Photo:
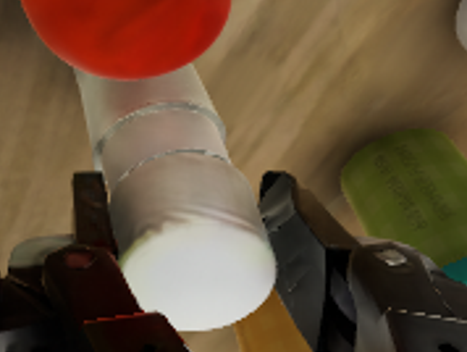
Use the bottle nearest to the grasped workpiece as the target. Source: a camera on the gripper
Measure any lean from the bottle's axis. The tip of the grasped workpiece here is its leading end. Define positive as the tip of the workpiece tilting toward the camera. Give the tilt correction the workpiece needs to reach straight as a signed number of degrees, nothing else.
11.1

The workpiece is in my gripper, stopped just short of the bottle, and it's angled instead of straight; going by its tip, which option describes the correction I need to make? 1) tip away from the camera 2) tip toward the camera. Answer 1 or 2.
2

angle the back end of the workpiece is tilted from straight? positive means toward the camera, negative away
+11.1°

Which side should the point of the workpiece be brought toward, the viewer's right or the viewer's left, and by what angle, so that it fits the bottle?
The viewer's left, 3.4°

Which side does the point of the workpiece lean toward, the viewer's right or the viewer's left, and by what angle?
The viewer's right, 3.4°

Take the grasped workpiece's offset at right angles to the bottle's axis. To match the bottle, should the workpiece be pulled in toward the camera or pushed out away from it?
Pushed out
